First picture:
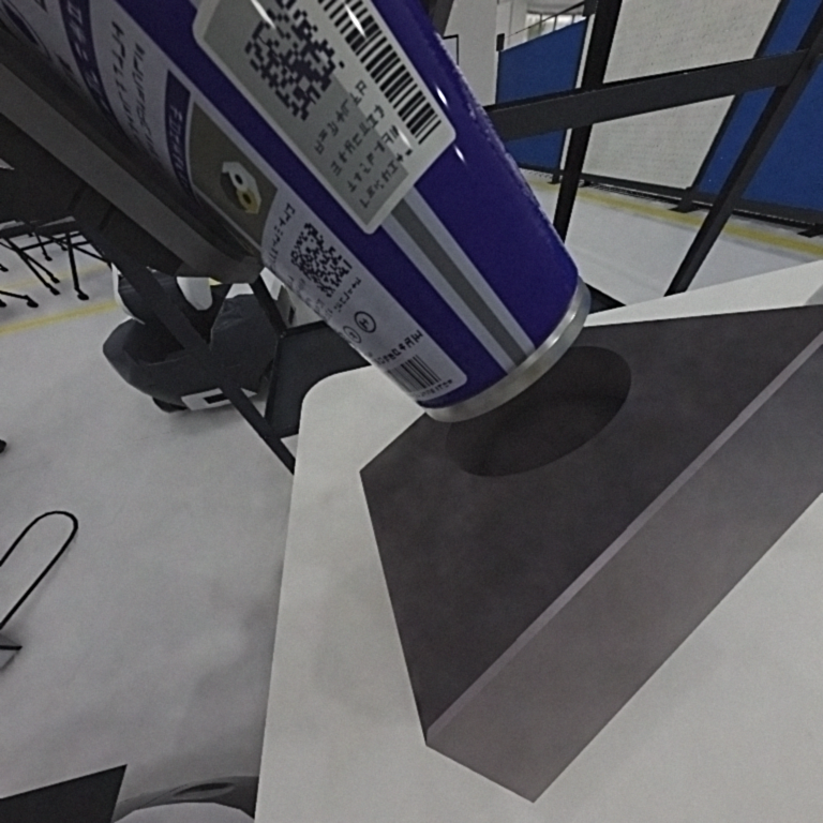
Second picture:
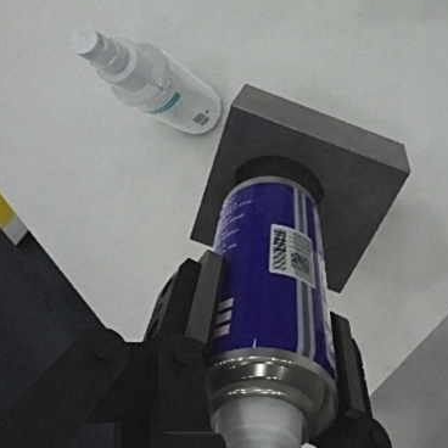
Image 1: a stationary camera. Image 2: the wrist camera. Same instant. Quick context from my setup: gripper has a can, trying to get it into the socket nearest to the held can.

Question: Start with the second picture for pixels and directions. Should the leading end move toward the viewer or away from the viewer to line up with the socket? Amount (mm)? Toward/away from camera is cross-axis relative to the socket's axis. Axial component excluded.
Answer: 2.2 mm away
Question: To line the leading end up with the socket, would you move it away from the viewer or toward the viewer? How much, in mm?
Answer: 2.2 mm away
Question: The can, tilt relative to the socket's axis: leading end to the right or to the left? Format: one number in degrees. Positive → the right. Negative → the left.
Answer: -8
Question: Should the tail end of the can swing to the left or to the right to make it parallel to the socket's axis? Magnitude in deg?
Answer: 8° left
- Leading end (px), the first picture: [493, 351]
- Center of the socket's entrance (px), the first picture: [521, 404]
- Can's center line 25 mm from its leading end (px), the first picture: [424, 269]
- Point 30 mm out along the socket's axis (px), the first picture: [461, 312]
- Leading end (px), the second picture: [270, 216]
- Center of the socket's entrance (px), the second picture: [275, 199]
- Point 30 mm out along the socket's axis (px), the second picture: [265, 236]
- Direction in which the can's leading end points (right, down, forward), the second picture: [-0.01, -0.48, 0.88]
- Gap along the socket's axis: 17.9 mm
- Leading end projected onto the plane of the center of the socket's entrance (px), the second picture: [275, 195]
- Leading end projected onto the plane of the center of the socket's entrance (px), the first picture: [527, 404]
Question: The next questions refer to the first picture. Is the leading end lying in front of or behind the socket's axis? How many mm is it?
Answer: 1.8 mm in front
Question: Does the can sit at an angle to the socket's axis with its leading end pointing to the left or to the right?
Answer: Right
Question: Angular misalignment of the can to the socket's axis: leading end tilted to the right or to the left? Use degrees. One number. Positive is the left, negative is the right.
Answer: -6
